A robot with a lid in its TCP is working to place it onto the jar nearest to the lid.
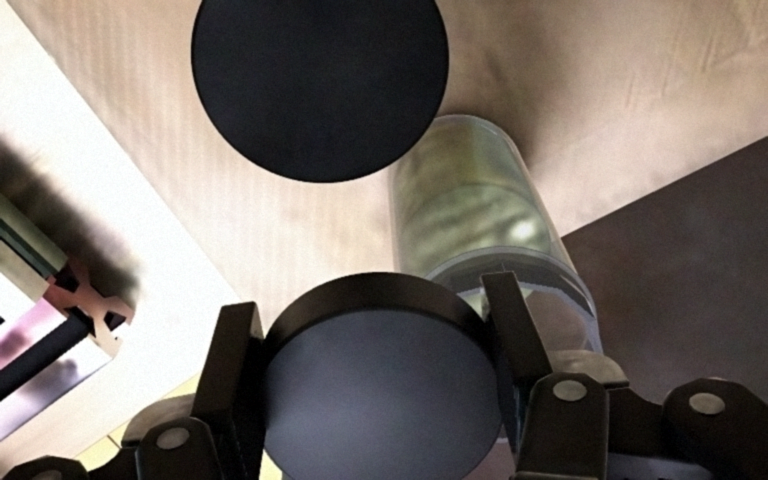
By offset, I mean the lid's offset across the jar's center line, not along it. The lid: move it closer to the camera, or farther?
Farther
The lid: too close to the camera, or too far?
Too close
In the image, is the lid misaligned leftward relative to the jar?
Yes
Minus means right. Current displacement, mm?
27.2 mm
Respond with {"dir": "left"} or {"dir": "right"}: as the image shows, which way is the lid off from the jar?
{"dir": "left"}
